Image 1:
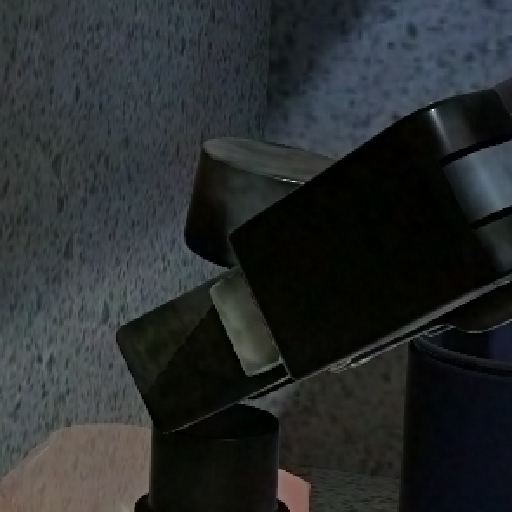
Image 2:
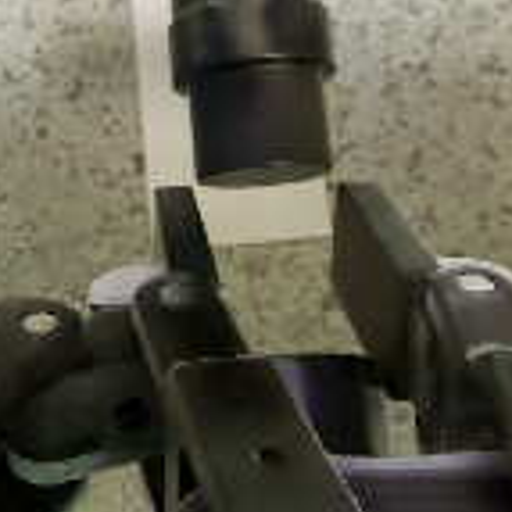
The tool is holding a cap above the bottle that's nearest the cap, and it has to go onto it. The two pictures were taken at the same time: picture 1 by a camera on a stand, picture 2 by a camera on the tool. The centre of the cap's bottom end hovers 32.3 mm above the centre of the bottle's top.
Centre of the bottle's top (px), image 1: [216, 418]
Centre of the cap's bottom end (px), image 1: [260, 257]
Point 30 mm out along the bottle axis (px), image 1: [222, 265]
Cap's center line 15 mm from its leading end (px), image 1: [278, 180]
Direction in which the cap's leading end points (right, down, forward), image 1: [-0.19, 0.94, 0.28]
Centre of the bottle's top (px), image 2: [264, 177]
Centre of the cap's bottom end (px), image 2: [285, 365]
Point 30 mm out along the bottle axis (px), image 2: [283, 350]
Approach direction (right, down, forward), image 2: [-0.07, -0.97, 0.24]
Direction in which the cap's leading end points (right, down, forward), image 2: [-0.02, -0.92, 0.39]
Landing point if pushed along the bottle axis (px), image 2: [264, 171]
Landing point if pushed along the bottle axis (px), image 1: [253, 423]
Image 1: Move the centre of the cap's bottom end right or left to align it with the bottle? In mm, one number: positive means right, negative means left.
-7.0
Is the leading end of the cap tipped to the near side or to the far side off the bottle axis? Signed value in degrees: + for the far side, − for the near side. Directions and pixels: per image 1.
2
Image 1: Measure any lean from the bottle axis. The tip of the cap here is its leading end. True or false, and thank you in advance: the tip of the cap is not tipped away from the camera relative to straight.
False
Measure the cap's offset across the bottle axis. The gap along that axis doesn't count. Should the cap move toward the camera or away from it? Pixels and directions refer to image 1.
away
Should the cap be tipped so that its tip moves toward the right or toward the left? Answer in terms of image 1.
Its tip should move toward the right.
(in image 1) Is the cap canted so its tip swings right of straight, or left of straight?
Left
